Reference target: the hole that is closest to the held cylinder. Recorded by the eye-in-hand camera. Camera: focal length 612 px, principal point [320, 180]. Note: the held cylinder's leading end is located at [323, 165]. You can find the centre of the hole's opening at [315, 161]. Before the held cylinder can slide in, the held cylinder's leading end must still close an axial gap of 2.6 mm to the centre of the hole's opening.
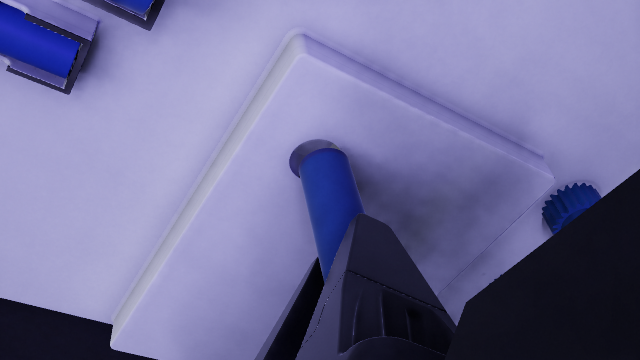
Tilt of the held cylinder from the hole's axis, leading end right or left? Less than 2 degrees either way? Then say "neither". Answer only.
Left

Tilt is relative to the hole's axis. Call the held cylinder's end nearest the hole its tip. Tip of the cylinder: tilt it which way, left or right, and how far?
3° to the right

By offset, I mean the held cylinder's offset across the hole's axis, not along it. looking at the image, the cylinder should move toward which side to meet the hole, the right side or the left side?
the left side

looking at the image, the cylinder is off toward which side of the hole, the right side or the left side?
the right side

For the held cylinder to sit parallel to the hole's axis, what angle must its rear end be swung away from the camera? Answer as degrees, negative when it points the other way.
-6

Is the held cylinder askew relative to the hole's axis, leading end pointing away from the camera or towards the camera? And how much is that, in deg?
Towards, 6 degrees
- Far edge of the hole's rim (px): [319, 180]
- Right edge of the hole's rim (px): [342, 156]
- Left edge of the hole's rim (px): [289, 166]
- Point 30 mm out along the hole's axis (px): [328, 227]
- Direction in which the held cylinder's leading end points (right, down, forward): [-0.18, -0.71, 0.68]
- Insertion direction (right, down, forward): [-0.12, -0.65, 0.75]
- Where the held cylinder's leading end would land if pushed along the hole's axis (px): [322, 160]
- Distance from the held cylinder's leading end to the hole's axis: 2.1 mm
